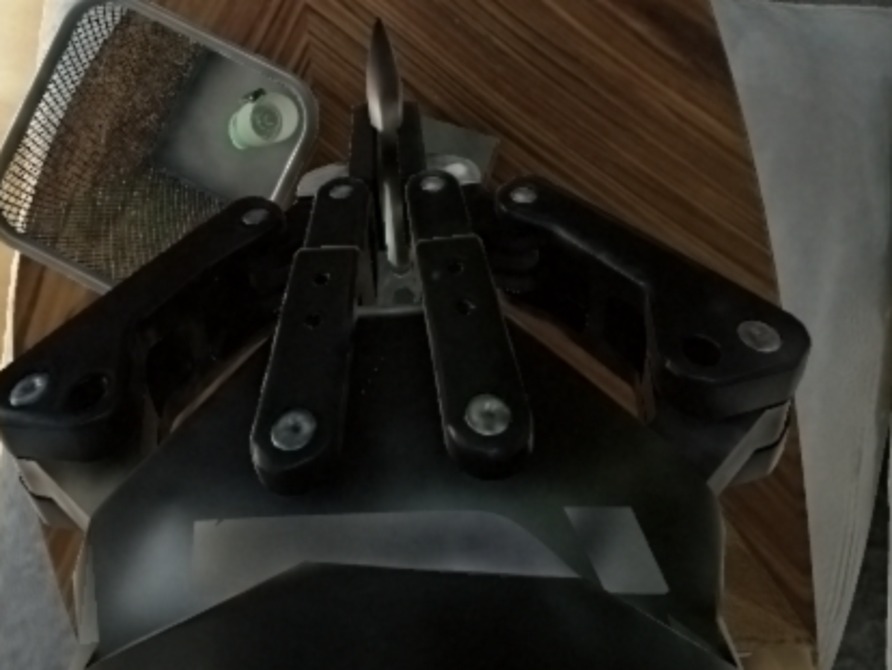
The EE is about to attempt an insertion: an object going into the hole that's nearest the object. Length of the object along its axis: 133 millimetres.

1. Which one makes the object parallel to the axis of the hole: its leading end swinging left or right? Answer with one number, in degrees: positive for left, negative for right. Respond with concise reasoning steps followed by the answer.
Leading end at (401, 269)
50 mm back along its center line: (395, 204)
If it were straight, that would be at (394, 203)
The difference has a component of 0.3 px right
At about 3.18 px/mm, that's 0.3 / 3.18 = 0.1 mm
Its back end leans asin(0.1 / 50) = 0° that way
Answer: 0

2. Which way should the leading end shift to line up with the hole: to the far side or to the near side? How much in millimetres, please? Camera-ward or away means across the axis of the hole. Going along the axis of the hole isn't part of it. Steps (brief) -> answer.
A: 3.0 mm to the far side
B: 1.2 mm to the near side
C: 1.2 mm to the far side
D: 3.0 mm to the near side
Leading end at (401, 269), hole at (403, 298)
Gap along the axis ≈ 20.9 mm
Pushed straight in, it lands at (403, 291)
Its miss has a component of 7.4 px to the far side
Scale that way ≈ 2.5 px/mm
Offset = 7.4 / 2.5 = 3.0 mm
Answer: D

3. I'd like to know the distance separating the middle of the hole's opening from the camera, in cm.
27.2 cm

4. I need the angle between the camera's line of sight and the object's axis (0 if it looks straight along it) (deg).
23°

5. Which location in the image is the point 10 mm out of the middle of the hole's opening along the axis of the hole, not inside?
(402, 288)
